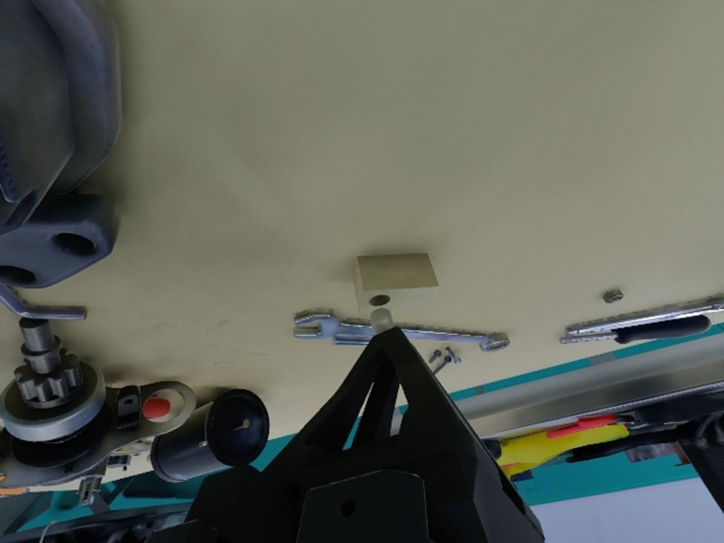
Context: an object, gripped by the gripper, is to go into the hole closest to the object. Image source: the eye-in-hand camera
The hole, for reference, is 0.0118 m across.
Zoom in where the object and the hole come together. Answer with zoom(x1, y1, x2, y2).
zoom(340, 260, 460, 380)
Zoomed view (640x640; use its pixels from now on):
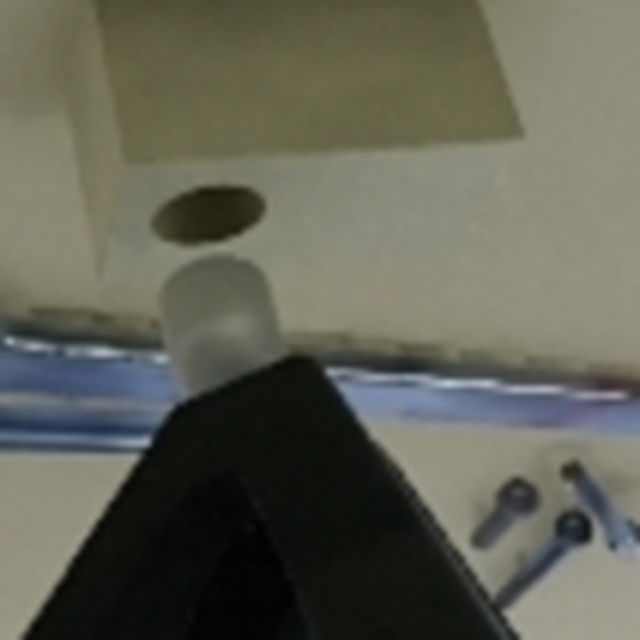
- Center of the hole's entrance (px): (208, 216)
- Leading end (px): (214, 297)
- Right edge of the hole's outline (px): (266, 203)
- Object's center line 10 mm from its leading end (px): (230, 369)
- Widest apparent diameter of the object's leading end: 114 px
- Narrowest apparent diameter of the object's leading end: 84 px
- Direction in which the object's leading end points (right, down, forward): [-0.10, -0.56, 0.82]
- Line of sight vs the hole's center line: 60.9°
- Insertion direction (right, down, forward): [-0.16, -0.81, 0.57]
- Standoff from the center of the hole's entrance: 9.1 mm
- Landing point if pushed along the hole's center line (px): (197, 217)
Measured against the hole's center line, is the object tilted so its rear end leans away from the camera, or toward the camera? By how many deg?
Toward, 20.7°
